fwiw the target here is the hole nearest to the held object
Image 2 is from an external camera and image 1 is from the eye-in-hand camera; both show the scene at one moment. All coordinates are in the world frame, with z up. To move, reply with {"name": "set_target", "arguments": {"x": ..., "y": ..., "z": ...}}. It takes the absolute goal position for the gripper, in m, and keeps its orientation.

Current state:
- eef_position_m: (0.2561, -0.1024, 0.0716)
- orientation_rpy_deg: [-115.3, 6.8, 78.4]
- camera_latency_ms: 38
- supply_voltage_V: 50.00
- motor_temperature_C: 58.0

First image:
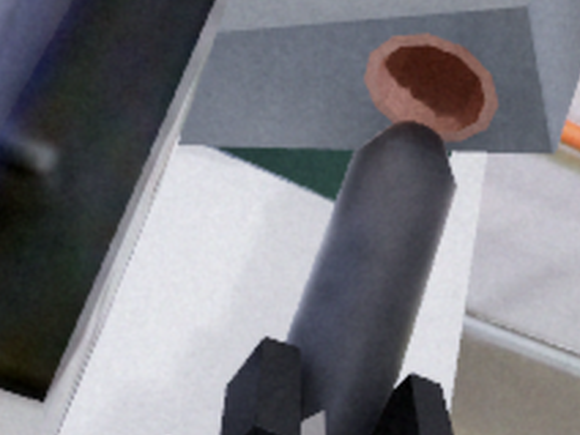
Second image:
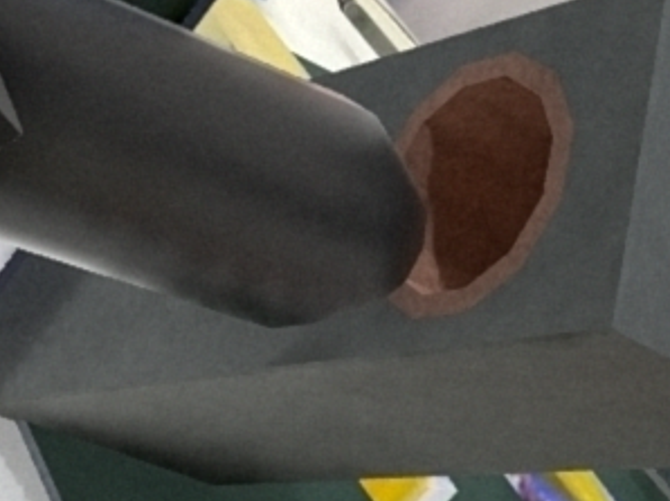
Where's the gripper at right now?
(0.2561, -0.1024, 0.0716)
